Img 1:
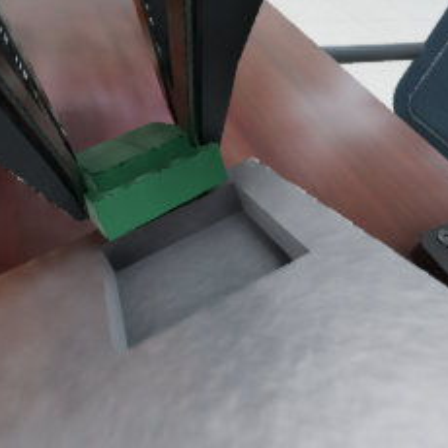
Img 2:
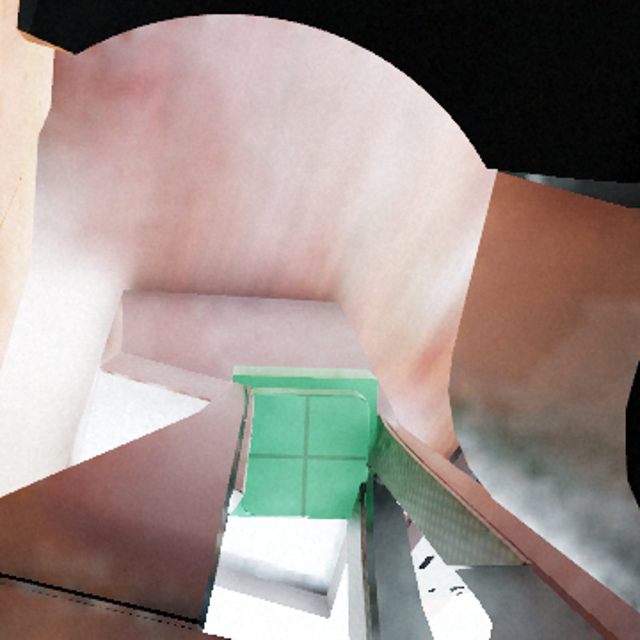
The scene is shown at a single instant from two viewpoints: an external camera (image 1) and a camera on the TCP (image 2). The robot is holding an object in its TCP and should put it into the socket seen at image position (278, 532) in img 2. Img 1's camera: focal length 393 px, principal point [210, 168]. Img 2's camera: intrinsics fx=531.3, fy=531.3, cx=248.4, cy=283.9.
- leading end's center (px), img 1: [148, 192]
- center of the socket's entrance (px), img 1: [187, 248]
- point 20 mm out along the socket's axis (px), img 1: [149, 163]
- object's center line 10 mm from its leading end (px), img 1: [134, 157]
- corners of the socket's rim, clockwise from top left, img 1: [99, 246], [233, 182], [310, 251], [113, 356]
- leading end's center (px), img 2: [298, 433]
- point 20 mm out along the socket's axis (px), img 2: [278, 585]
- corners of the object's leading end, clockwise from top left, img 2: [233, 365], [368, 369], [362, 500], [229, 497]
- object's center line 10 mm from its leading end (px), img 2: [303, 449]
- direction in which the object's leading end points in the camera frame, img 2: [-0.01, -0.06, 1.00]
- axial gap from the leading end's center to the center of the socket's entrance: 0.0035 m
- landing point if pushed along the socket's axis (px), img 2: [297, 428]
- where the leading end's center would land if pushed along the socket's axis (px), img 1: [153, 203]

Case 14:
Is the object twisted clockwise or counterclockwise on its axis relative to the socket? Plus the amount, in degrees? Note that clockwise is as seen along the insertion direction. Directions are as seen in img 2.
13.1 degrees counterclockwise

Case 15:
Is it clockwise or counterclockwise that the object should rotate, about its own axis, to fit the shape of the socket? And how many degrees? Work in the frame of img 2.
13.1 degrees clockwise

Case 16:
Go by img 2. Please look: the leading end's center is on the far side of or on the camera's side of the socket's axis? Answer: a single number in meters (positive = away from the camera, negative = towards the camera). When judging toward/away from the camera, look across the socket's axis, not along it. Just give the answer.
-0.0262

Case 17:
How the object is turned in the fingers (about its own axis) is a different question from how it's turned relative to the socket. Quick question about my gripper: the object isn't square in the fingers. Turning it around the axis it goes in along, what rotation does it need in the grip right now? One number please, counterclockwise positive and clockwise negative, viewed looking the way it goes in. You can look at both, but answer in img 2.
-12.4°

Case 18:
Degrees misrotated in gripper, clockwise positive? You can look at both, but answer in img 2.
-12.4°

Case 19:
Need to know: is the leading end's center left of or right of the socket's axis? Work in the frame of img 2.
right

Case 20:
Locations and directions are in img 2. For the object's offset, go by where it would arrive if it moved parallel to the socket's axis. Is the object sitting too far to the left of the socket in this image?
No

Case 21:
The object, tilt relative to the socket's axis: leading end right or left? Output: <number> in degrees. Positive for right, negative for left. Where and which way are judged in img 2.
-4.0

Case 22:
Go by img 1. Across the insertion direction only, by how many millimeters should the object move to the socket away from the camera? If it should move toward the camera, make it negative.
-26.6 mm
